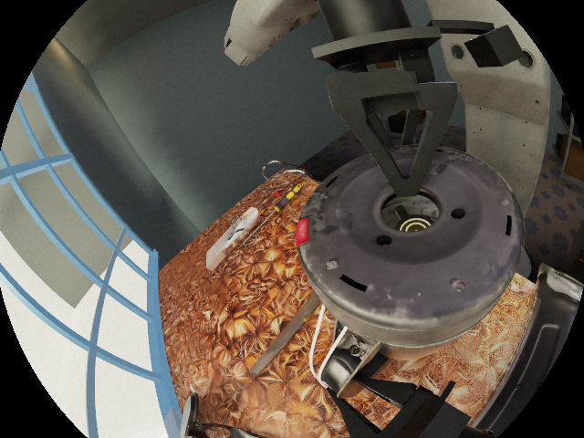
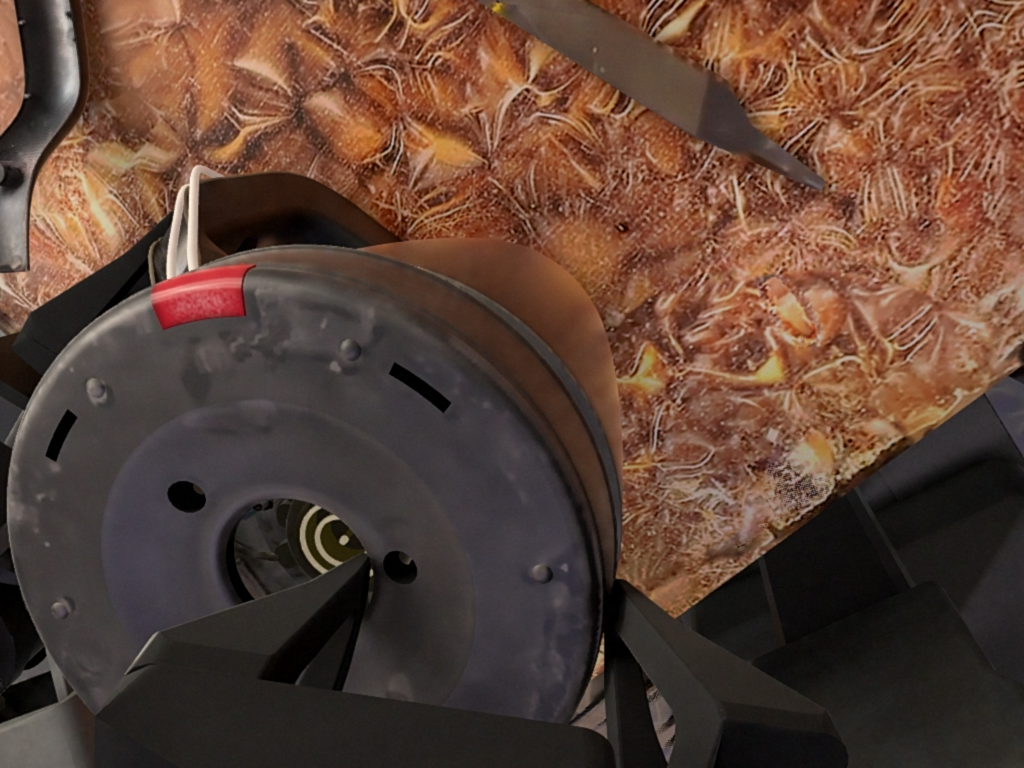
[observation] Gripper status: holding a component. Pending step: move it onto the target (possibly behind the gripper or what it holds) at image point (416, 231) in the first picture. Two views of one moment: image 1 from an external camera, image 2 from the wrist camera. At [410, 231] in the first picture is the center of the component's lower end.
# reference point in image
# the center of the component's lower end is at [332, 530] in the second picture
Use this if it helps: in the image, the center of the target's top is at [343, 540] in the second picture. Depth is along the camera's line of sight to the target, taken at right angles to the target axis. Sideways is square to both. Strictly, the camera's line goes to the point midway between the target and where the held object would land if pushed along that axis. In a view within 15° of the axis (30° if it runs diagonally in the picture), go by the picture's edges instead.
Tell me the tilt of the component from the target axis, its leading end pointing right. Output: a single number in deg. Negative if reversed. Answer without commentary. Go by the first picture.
+0.3

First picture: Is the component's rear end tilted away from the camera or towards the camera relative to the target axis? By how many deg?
away, 0.3°

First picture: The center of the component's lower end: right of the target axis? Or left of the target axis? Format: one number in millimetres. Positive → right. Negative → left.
-4.1

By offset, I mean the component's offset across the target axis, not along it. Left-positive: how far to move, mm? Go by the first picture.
-4.1 mm

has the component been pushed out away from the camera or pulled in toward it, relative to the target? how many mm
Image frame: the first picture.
pulled in toward the camera, 2.4 mm

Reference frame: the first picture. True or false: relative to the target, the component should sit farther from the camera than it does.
True
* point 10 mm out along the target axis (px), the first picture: [416, 221]
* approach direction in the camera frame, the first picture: [0.41, 0.70, 0.59]
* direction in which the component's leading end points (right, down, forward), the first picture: [0.41, 0.70, 0.58]
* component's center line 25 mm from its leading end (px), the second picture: [291, 578]
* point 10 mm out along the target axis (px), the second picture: [328, 558]
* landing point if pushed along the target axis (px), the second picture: [336, 525]
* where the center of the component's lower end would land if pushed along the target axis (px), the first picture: [410, 234]
